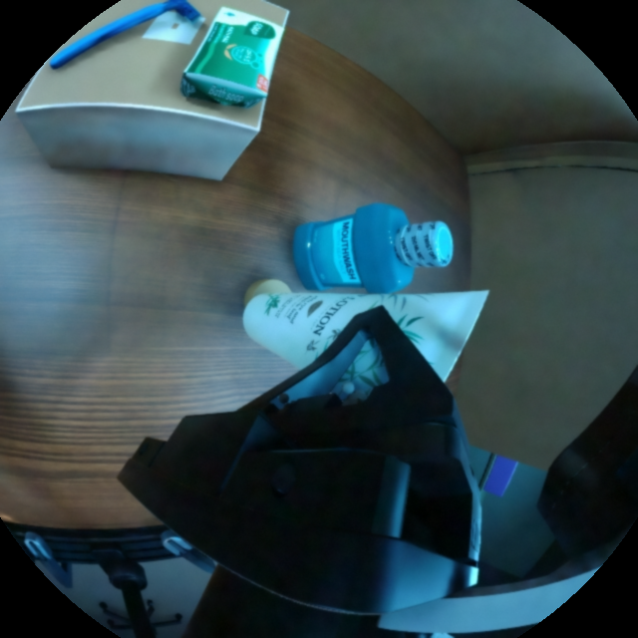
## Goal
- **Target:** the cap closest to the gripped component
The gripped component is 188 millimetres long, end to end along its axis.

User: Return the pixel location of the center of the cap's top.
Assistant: (273, 302)
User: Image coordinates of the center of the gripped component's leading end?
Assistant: (266, 318)
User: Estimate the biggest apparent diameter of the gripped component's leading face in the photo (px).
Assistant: 50
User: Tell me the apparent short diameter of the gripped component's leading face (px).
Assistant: 46
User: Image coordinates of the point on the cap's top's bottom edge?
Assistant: (269, 326)
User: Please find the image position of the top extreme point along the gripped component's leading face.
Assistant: (271, 293)
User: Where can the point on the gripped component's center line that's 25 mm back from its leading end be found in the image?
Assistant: (277, 320)
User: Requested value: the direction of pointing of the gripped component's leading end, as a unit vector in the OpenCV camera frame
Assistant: [-0.54, -0.08, 0.84]
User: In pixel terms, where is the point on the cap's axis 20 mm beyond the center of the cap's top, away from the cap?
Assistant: (283, 304)
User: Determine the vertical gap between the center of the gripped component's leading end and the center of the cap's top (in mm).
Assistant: 7
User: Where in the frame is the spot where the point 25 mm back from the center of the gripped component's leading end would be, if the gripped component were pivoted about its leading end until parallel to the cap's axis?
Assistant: (278, 321)
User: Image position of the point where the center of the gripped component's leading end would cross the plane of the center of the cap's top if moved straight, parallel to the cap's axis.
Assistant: (263, 317)
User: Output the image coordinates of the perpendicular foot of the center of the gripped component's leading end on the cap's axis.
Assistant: (277, 303)
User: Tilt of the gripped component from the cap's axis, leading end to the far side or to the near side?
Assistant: far side
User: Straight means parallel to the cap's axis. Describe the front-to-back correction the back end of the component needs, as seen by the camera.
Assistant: Leaning away from the camera
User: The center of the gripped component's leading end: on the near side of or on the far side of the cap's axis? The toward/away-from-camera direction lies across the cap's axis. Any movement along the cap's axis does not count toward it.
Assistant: near side
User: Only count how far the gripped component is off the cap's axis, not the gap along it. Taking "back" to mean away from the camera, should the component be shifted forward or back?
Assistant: back
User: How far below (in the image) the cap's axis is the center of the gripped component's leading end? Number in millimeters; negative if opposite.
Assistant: 16
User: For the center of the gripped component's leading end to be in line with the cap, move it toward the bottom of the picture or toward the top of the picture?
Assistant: up
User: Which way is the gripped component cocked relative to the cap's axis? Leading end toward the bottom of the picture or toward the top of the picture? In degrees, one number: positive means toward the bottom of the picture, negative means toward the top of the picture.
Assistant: 2
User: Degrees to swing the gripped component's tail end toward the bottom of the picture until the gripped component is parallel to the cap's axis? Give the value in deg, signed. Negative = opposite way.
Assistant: 2
